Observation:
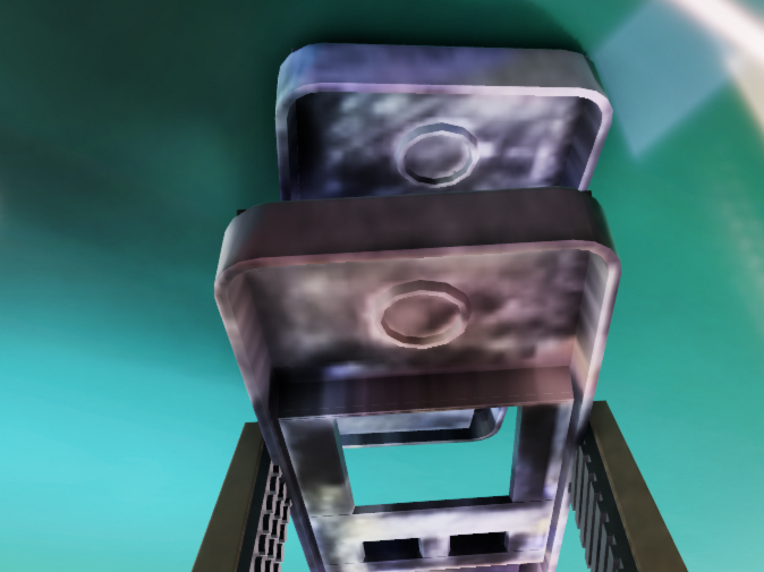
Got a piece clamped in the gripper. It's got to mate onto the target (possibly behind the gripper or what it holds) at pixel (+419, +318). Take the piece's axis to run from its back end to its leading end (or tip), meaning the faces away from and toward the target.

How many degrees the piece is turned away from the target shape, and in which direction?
7° counterclockwise

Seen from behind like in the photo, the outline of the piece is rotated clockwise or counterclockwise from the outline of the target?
counterclockwise

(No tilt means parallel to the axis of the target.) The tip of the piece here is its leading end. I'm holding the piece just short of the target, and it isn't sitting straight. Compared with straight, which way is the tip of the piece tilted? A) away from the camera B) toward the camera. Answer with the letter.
A

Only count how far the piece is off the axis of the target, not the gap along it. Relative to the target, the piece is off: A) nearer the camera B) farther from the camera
B

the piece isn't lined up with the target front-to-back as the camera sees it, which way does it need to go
forward, toward the camera

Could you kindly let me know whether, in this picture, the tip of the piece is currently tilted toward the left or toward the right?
The tip is tilted toward the right.
